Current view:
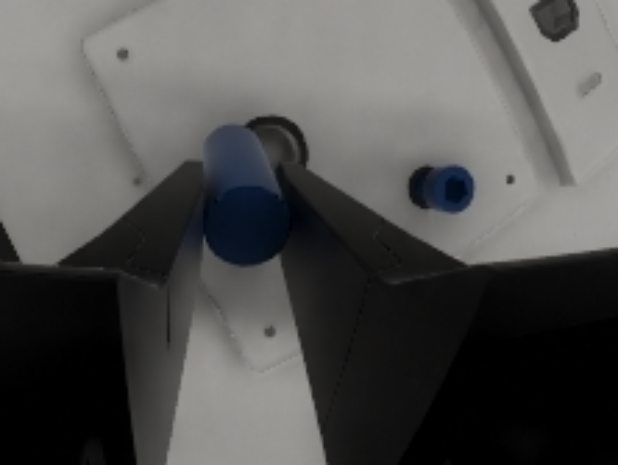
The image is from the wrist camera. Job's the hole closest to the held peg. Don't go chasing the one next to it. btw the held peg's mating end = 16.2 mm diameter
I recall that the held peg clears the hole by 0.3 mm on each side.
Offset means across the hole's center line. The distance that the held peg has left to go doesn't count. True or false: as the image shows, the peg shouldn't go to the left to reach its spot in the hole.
True

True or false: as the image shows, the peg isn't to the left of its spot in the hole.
False

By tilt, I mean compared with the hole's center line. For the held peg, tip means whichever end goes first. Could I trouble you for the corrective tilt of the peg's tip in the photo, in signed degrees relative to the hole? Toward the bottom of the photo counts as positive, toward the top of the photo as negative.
+17.9°

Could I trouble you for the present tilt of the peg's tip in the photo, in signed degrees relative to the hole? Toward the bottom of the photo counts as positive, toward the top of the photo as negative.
-17.9°

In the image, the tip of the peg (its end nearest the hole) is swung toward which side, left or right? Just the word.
right

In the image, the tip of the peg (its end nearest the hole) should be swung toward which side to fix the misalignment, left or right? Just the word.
left

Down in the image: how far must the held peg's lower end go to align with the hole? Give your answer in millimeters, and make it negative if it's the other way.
0.6
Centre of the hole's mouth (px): [270, 154]
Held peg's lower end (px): [232, 152]
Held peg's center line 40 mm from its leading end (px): [243, 206]
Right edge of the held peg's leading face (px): [261, 152]
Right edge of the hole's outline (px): [300, 154]
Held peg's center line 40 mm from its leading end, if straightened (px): [250, 144]
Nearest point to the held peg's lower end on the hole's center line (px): [272, 154]
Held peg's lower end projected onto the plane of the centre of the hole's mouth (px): [231, 152]
